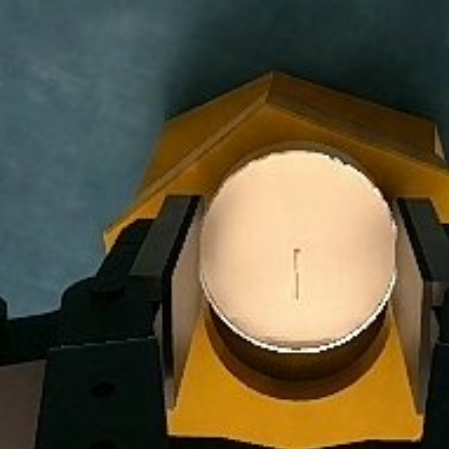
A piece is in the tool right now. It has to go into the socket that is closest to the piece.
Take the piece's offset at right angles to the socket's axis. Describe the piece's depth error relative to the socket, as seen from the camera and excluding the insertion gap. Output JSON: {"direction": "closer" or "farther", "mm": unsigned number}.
{"direction": "closer", "mm": 17}
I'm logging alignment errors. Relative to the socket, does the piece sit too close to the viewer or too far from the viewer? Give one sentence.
It sits too close to the viewer.
